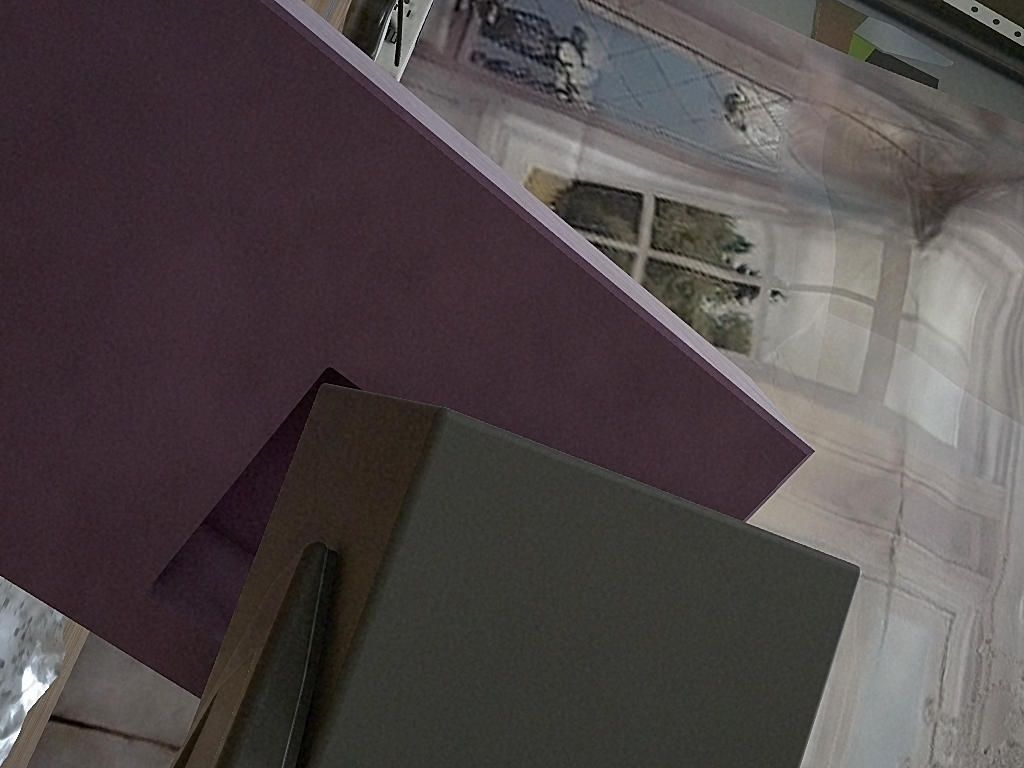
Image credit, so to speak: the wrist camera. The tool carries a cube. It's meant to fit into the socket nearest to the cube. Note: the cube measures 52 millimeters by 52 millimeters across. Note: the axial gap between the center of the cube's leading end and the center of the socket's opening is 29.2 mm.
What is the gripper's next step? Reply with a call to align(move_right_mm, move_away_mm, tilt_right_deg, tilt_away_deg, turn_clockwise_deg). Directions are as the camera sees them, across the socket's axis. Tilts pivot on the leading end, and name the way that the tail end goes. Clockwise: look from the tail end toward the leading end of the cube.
align(-10.7, 11.0, -17, 18, 15)
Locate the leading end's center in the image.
(424, 612)
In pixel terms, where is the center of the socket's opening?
(361, 571)
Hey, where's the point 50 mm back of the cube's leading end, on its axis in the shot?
(579, 743)
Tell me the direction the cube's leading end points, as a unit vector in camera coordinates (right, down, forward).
[-0.38, -0.04, 0.92]
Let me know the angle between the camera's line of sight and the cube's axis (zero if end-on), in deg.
23 deg
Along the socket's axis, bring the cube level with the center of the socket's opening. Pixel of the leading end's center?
(430, 521)
